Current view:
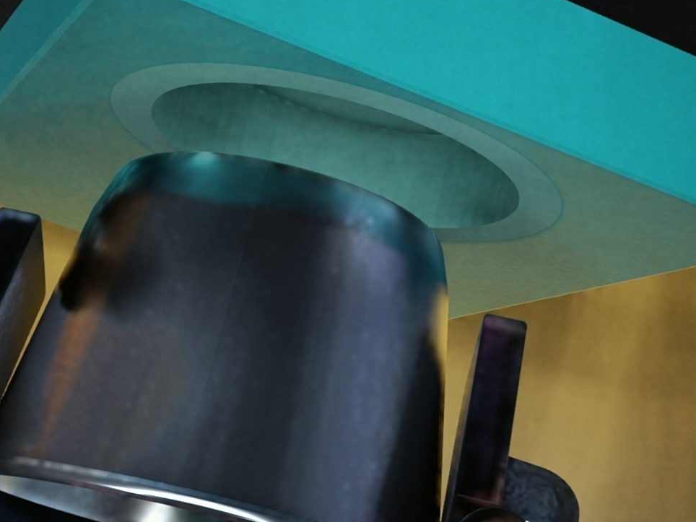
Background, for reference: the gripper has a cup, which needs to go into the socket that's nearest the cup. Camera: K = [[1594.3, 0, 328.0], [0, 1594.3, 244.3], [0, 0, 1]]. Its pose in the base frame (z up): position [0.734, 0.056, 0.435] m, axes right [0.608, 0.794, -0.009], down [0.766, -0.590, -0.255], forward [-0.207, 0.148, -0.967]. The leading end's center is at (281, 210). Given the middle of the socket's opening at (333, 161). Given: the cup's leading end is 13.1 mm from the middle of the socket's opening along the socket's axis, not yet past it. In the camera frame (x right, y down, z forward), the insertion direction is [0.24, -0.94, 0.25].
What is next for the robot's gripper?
Move the cup 6.7 mm right and 7.1 mm away from the camera. Then guide it straight in.
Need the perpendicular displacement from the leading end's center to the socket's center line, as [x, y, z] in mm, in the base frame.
[4.7, 3.7, -7.7]
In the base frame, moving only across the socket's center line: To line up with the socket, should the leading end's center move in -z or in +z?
-z
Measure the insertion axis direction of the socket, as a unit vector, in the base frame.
[-0.62, 0.78, 0.00]
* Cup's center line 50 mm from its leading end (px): (211, 496)
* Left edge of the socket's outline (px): (150, 112)
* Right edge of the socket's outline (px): (515, 210)
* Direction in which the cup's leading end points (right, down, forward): [0.22, -0.94, 0.26]
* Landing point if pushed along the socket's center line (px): (300, 140)
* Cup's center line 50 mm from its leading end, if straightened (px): (204, 495)
